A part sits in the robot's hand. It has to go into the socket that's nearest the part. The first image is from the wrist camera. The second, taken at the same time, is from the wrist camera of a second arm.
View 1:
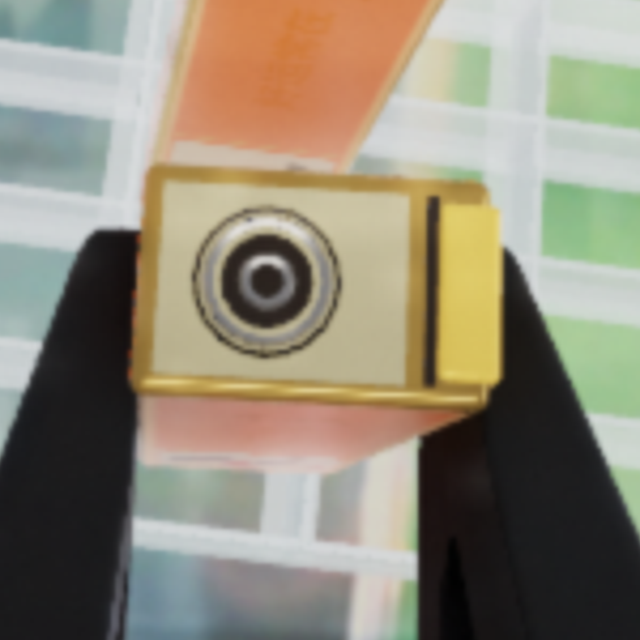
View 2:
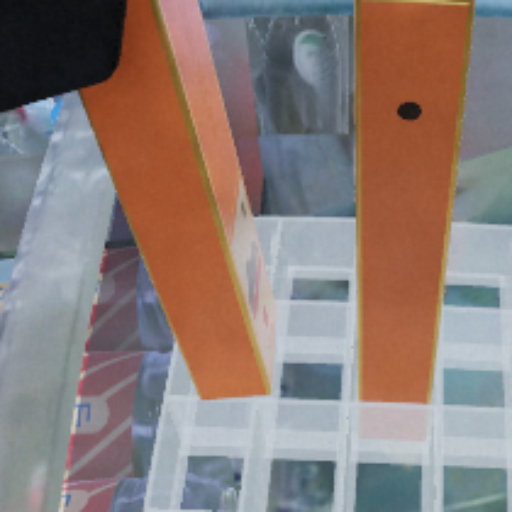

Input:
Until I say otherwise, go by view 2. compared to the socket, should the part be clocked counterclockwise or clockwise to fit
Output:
clockwise
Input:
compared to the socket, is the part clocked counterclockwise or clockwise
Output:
counterclockwise
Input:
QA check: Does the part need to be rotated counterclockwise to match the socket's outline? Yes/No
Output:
No
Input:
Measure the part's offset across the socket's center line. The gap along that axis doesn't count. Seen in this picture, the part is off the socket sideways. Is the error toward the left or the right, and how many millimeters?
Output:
Toward the right, 3.0 mm
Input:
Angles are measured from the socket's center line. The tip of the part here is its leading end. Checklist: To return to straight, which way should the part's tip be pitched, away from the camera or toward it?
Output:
The tip should be pitched 4.7° away from the camera.
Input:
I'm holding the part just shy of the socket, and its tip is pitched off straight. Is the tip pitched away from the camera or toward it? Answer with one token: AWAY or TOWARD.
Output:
TOWARD
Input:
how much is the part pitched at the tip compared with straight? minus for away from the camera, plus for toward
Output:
+4.7°
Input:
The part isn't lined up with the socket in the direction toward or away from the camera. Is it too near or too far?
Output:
Too near
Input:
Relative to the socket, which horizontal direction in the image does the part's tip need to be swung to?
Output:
Left
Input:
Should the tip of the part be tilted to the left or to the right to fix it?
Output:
The tip should be tilted to the left.
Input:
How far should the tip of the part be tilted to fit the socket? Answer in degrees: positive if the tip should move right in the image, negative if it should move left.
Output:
-4.5°
